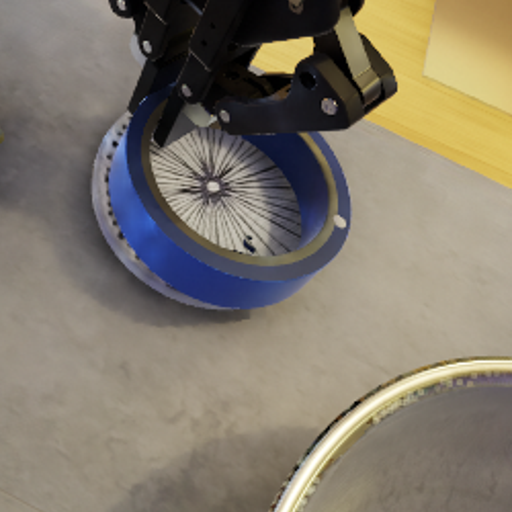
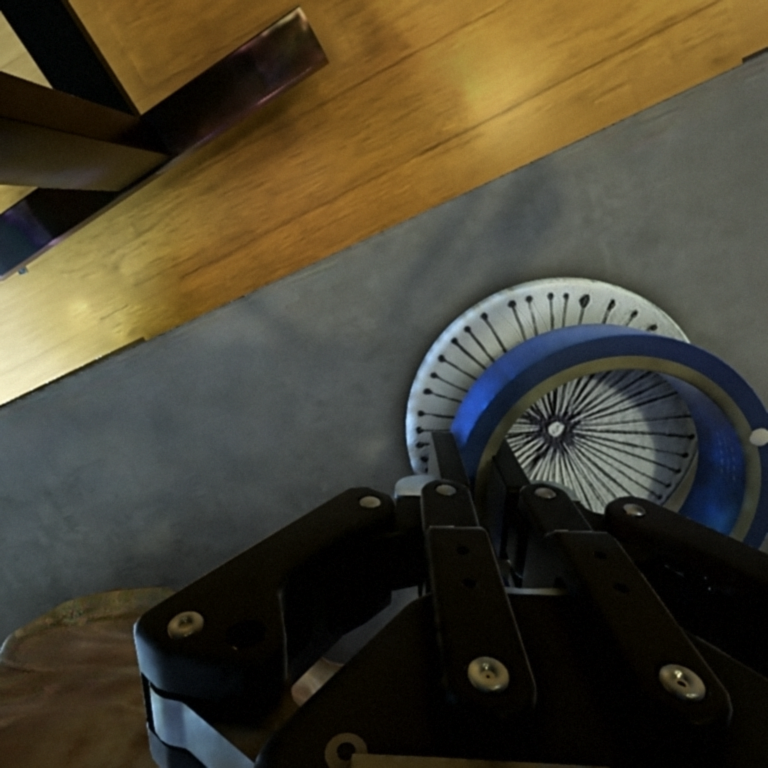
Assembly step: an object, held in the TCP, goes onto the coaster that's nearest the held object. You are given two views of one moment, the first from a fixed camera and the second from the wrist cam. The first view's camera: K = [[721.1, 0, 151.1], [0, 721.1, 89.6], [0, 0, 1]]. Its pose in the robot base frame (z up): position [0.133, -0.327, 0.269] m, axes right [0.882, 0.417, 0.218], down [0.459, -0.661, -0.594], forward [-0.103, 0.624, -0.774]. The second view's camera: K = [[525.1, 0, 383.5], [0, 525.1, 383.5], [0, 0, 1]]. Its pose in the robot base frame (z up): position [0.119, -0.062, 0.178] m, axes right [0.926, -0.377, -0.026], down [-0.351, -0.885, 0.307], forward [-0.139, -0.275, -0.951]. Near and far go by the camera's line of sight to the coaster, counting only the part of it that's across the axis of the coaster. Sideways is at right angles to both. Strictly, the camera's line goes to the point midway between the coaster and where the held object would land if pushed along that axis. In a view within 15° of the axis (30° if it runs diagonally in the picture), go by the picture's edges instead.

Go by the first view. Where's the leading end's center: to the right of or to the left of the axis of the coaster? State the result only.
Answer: right

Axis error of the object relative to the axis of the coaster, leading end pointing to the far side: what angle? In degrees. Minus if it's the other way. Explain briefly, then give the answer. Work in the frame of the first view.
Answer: If it were straight, the object would be seen about 34° from end-on
It's seen about 39° from end-on
Its rear end leans 39 - 34 = 5° to the far side, so its leading end points to the near side
Answer: -5

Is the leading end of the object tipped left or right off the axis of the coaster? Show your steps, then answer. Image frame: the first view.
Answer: Leading end at x=219, y=200
20 mm back along its center line: x=237, y=174
If it were straight, that would be at x=233, y=175
The difference has a component of 2.6 px right
At about 2.58 px/mm, that's 2.6 / 2.58 = 1.0 mm
Its rear end leans asin(1.0 / 20) = 3° that way, so its leading end points left
Answer: left

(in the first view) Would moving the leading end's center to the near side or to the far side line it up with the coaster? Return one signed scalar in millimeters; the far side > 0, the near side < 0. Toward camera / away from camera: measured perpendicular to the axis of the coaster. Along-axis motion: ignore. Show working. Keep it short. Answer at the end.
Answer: The first view: leading end at x=219, y=200, coaster at x=212, y=187
The second view: leading end at x=585, y=463, coaster at x=555, y=430
Let g be the gap along the axis, d the offset away from the first view's camera, and s the offset to the right in the first view
s ≈ 5.2 mm
In the first view it looks -3.2 mm out along the axis: 0.56 g + 0.83 d - 0.01 s = -3.2
In the second view it looks 14.2 mm out along the axis: 0.47 g - 0.83 d + 0.3 s = 14.2
Solving: g = 9.2 mm, d = -10.0 mm
Answer: 10.0
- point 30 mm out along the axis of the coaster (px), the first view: x=233, y=150
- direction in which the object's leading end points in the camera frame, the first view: [-0.30, 0.62, 0.72]
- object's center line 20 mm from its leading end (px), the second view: x=610, y=487
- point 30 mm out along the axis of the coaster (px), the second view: x=584, y=470
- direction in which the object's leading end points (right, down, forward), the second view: [0.01, -0.21, 0.98]
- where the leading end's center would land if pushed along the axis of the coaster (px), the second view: x=576, y=451
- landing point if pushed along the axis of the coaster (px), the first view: x=212, y=210
